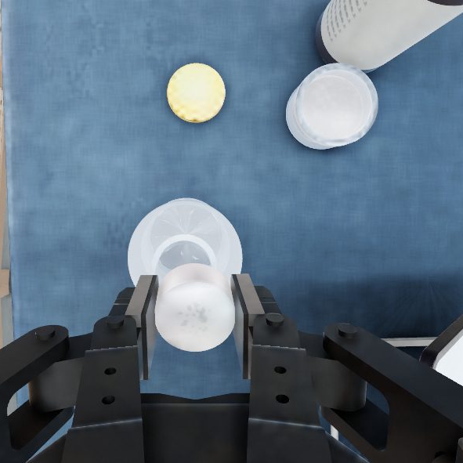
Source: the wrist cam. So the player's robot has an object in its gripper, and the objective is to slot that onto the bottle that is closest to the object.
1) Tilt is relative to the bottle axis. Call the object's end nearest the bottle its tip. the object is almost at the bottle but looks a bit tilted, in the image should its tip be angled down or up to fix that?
its tip should be angled down.
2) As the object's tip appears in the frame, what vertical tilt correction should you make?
Tip tilted down
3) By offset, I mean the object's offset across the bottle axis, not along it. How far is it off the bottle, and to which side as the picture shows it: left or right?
4.4 mm to the right
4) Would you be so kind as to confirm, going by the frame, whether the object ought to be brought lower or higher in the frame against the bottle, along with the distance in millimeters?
Higher, 7.0 mm
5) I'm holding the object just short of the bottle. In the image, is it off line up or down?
down
